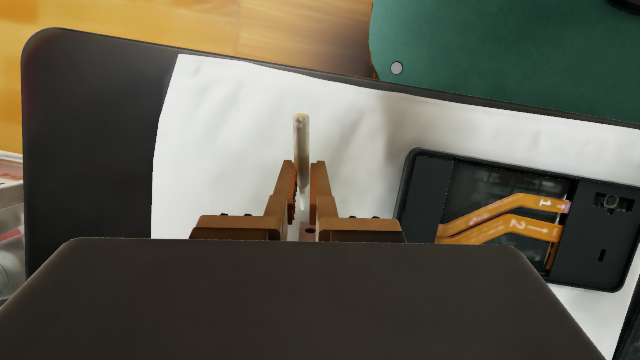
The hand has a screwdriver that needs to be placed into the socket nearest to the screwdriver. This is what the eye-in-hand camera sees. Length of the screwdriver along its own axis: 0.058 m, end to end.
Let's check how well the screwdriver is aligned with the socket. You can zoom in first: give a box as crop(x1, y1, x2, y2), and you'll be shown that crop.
crop(230, 90, 410, 270)
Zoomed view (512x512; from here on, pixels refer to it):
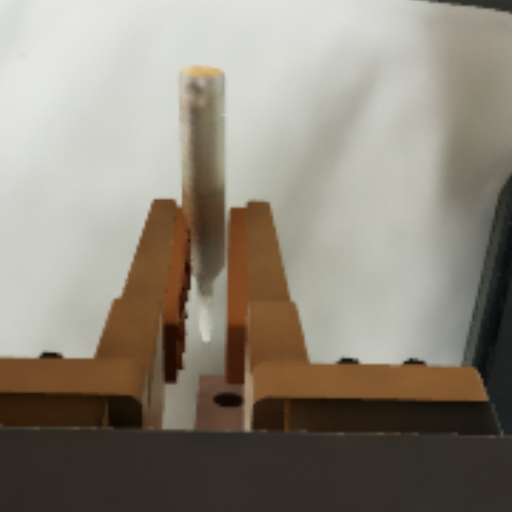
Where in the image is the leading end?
(206, 341)
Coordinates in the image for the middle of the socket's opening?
(228, 400)
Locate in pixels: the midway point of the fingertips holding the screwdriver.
(210, 233)
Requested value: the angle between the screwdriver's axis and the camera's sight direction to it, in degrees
48
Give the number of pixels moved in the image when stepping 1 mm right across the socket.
4.2
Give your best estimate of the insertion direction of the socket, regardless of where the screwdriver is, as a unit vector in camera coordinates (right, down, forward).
[-0.02, 0.82, 0.58]
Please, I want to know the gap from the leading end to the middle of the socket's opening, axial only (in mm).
34.2
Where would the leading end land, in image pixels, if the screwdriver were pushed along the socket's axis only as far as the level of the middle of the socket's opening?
(208, 460)
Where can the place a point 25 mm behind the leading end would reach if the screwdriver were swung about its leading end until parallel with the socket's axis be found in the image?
(204, 235)
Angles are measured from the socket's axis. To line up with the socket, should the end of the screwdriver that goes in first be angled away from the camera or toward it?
toward
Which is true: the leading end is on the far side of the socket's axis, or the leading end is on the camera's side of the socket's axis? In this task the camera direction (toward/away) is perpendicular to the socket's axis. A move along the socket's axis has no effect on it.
Camera's side
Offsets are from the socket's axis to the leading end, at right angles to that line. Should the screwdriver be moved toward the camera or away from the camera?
away from the camera
